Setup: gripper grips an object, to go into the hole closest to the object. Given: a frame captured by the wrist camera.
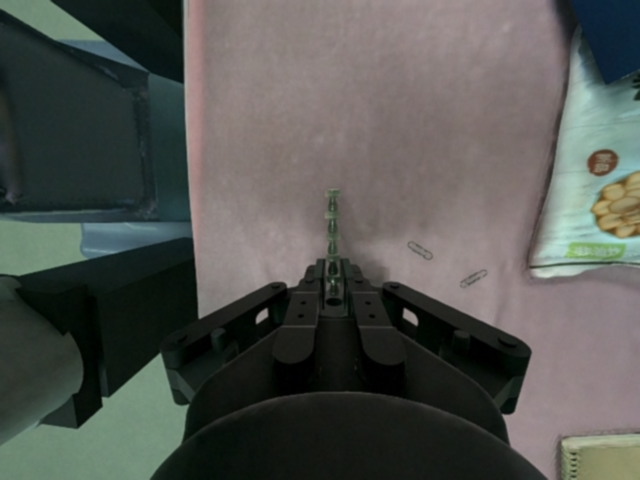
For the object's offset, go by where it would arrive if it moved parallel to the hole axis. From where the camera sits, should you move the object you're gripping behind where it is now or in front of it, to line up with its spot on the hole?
In front
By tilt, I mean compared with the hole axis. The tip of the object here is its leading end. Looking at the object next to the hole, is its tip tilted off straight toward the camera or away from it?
Its tip is tilted off toward the camera.
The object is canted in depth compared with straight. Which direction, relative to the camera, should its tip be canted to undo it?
Away from the camera
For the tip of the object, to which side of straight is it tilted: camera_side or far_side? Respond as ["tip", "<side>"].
["tip", "camera_side"]
